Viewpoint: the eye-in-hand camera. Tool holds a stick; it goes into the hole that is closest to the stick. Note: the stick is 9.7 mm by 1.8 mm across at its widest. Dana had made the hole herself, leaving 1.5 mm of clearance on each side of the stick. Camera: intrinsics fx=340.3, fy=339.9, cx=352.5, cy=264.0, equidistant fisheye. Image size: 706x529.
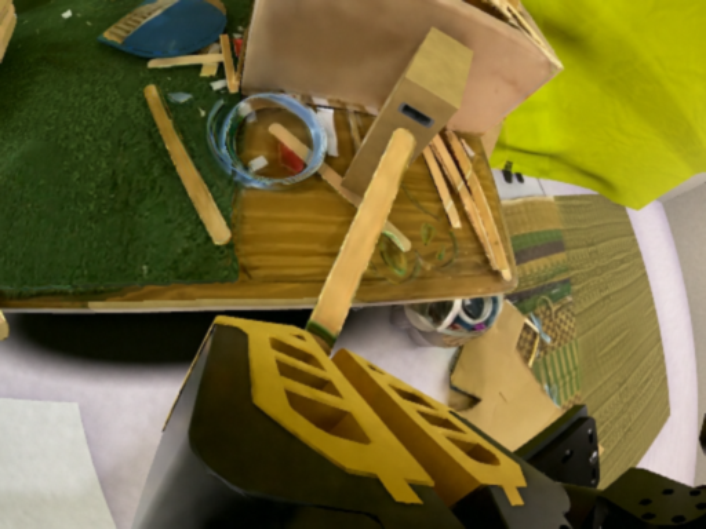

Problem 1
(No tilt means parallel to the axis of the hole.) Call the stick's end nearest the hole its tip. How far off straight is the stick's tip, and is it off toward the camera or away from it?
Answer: 6°, toward the camera
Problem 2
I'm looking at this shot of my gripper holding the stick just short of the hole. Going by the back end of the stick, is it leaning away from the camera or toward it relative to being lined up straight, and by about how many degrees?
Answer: Away from the camera, 6°
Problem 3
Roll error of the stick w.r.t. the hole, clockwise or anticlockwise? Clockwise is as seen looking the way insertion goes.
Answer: clockwise
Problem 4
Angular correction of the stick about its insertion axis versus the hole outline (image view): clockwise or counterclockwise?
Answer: counterclockwise
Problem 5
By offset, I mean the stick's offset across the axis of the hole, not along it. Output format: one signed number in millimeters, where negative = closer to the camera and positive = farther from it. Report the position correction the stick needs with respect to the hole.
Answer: 4.4
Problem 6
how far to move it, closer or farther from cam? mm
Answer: farther, 4.4 mm
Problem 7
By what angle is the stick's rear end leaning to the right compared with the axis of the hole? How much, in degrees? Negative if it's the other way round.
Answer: -1
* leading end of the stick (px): [408, 131]
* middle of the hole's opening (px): [416, 115]
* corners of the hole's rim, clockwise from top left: [405, 104], [431, 119], [426, 126], [400, 111]
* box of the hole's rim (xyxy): [400, 104, 431, 126]
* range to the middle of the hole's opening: 14.5 cm
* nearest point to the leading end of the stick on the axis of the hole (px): [406, 139]
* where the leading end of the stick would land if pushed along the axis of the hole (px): [418, 107]
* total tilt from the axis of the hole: 6 degrees
